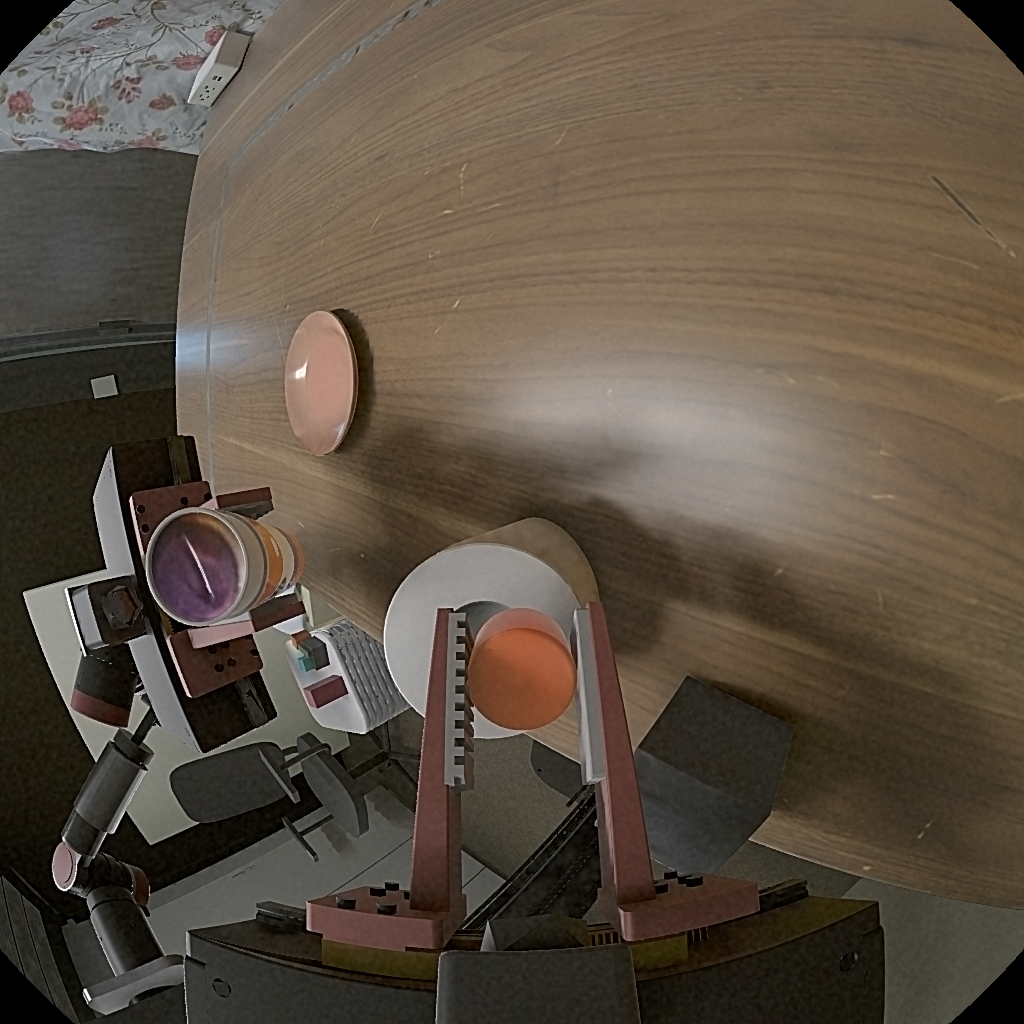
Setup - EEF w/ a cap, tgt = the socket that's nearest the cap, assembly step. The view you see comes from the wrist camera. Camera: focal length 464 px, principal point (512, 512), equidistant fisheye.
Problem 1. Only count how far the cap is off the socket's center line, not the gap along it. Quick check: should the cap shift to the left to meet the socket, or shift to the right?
It should shift to the left.
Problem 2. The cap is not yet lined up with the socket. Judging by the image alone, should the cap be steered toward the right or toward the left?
Toward the left
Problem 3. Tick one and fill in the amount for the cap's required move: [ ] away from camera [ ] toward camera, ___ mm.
Away from camera, 4.5 mm
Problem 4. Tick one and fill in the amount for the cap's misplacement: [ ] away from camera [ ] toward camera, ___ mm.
Toward camera, 4.5 mm
